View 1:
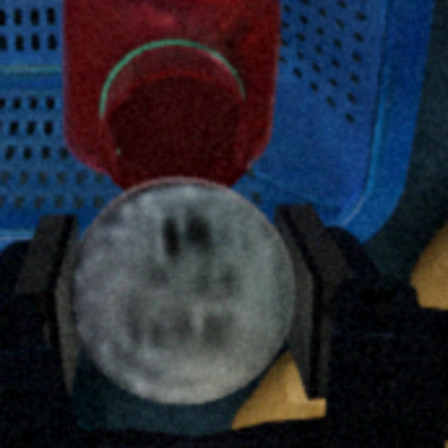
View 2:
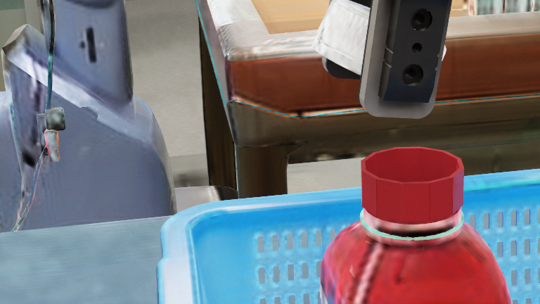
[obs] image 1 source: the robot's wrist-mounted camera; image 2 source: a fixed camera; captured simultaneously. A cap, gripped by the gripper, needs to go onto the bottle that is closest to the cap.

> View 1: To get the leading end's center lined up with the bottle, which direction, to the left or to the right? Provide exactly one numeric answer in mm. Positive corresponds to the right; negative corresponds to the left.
2.7
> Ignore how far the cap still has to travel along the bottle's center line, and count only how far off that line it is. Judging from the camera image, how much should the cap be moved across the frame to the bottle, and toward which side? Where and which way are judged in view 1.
2.7 mm toward the right
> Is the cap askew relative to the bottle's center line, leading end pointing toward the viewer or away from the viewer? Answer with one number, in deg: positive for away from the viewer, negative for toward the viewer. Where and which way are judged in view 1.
26
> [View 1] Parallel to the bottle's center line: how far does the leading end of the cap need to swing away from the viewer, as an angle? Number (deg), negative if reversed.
-26
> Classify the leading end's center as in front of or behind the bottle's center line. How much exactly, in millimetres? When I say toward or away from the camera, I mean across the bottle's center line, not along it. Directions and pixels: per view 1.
13.6 mm behind
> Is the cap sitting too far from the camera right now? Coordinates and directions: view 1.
Yes
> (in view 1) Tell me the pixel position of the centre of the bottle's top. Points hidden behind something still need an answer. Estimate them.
(177, 142)
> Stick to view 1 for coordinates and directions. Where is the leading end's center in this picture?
(179, 281)
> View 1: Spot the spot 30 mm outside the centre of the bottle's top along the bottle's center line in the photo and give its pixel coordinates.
(185, 210)
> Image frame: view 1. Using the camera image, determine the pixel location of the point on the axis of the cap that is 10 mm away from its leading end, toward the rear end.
(181, 290)
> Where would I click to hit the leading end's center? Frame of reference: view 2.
(369, 69)
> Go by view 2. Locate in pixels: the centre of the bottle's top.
(411, 164)
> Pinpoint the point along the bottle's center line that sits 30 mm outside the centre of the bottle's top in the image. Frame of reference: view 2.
(411, 77)
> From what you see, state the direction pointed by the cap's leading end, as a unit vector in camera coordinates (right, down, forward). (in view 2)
[-0.38, 0.89, 0.24]
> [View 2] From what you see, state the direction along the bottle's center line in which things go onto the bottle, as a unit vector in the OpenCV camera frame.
[0.05, 0.94, 0.35]
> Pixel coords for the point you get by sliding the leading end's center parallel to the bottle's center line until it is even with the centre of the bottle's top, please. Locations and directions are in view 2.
(370, 167)
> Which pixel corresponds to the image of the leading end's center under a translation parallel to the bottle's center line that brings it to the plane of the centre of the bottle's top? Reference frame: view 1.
(171, 197)
